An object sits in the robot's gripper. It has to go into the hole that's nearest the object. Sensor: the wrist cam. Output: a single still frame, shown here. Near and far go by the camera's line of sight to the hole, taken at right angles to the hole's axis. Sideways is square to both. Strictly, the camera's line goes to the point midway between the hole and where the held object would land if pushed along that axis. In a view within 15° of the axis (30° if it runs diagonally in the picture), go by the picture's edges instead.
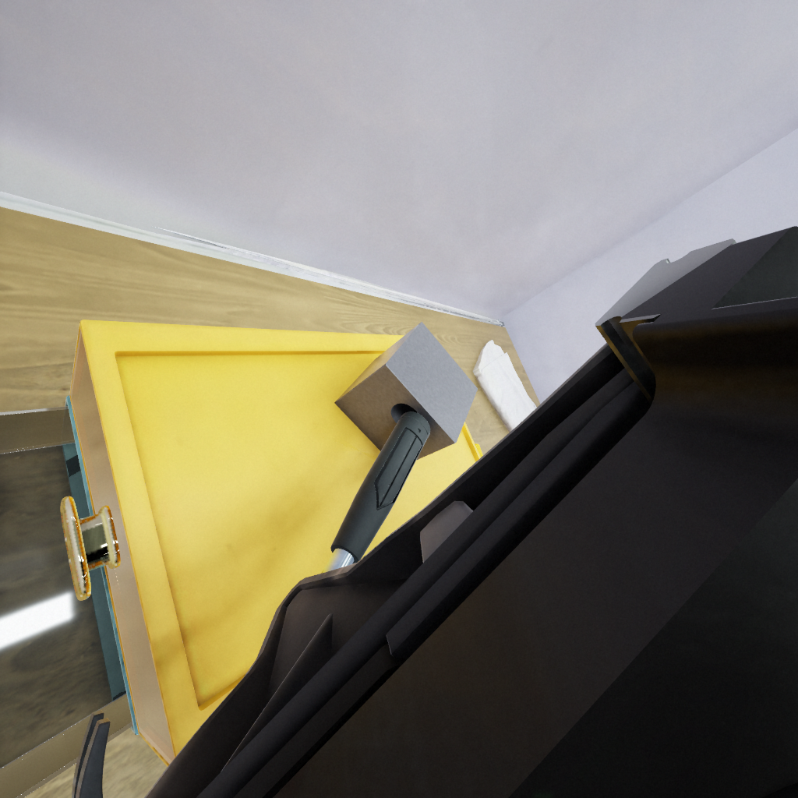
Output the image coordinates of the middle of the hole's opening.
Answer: (407, 418)
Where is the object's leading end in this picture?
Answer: (416, 422)
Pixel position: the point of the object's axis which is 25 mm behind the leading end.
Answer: (400, 452)
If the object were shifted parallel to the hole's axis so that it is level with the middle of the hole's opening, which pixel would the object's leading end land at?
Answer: (417, 421)
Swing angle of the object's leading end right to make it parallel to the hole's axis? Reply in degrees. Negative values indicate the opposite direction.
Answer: 0
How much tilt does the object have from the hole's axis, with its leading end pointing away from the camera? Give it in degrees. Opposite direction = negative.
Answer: 0
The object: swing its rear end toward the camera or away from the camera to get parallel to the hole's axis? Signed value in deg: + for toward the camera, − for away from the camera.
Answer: 0
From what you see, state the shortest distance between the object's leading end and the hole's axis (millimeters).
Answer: 5.8
